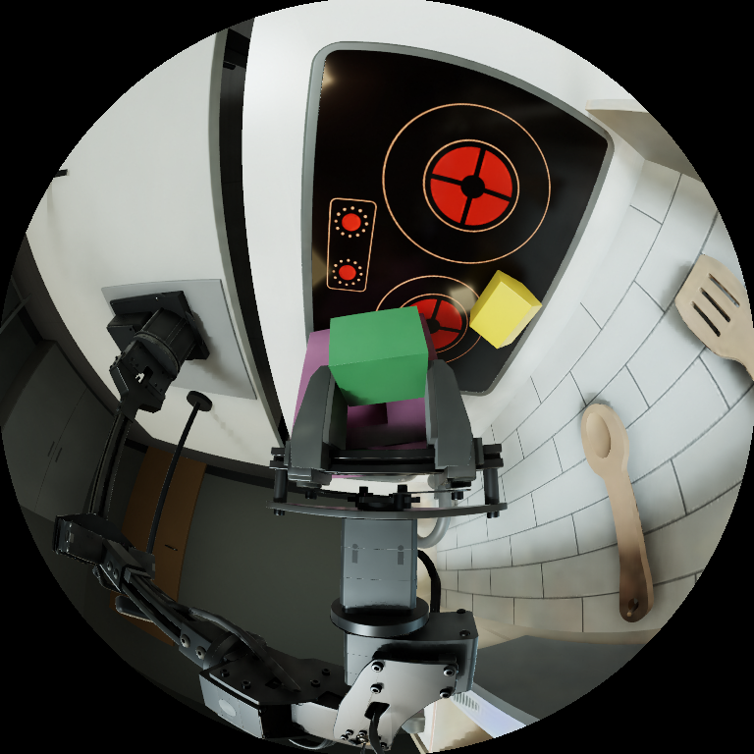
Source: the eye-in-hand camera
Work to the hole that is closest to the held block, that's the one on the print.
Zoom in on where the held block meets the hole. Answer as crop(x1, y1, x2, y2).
crop(240, 280, 510, 550)
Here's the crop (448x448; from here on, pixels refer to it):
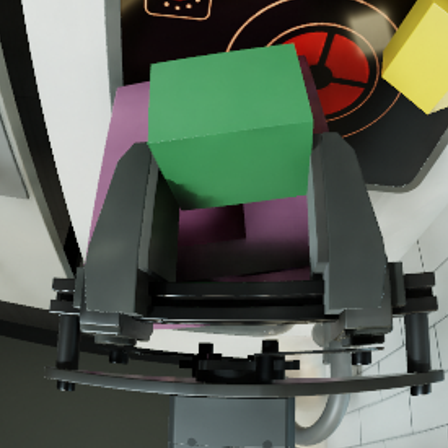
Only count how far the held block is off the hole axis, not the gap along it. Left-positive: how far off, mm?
-22.9 mm
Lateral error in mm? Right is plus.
22.9 mm
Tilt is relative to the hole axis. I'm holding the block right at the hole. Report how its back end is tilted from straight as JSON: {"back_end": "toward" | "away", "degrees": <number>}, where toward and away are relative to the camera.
{"back_end": "toward", "degrees": 10}
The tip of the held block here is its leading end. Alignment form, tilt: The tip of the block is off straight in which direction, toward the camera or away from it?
The tip is off straight by 10° away from the camera.
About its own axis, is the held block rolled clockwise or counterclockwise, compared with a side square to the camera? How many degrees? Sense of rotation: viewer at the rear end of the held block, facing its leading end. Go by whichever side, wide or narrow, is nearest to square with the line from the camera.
4 degrees clockwise
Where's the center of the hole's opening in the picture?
(181, 208)
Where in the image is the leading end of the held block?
(240, 166)
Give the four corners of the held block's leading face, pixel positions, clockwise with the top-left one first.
(180, 140), (294, 124), (308, 194), (181, 211)
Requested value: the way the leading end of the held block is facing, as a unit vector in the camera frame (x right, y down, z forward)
[0.13, 0.52, 0.84]
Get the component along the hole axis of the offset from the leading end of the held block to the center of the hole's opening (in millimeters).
15.5
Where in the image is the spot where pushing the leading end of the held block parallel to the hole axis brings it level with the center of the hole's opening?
(247, 195)
